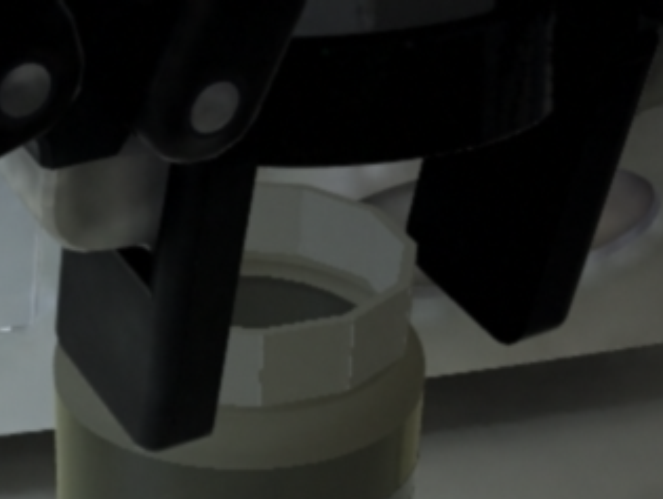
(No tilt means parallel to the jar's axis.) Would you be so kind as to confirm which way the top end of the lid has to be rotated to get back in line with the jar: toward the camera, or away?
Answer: Toward
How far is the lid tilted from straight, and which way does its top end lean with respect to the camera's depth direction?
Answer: 6 degrees, top end away from the camera
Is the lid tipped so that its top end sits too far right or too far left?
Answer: left
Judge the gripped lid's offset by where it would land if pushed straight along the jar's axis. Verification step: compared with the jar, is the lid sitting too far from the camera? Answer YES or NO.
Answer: NO
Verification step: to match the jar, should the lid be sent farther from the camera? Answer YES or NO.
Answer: YES
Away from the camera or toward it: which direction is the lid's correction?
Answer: Away from the camera.
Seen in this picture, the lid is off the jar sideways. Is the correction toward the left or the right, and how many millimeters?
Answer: Toward the left, 9 mm
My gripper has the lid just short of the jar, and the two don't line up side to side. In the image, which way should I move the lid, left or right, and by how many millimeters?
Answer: Left, 9 mm
